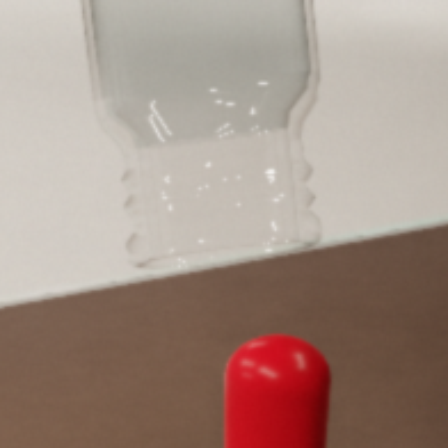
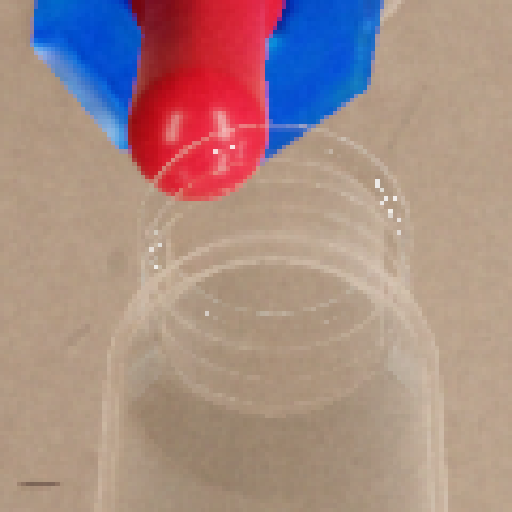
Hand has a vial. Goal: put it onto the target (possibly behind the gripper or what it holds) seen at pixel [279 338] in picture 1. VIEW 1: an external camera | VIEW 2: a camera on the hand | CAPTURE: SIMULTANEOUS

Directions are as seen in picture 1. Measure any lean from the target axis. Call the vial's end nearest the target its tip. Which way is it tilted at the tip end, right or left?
right
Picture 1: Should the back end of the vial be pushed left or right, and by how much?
Right, 8°
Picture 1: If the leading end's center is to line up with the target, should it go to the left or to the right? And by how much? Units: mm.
right, 6.7 mm
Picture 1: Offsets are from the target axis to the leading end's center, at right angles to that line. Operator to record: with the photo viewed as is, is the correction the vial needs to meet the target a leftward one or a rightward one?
Rightward
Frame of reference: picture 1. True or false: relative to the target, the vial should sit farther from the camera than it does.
True
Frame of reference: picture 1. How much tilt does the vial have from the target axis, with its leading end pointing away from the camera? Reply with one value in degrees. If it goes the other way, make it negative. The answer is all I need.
-12
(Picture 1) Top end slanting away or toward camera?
away
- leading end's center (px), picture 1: (225, 255)
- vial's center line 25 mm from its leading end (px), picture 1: (201, 45)
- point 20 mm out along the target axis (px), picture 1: (285, 178)
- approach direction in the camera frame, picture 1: [0.03, 0.94, 0.35]
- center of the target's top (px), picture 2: (195, 154)
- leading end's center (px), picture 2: (274, 226)
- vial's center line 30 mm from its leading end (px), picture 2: (272, 472)
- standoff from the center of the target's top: 11.1 mm
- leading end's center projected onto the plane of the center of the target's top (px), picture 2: (274, 174)
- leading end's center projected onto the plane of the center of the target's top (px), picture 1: (222, 344)
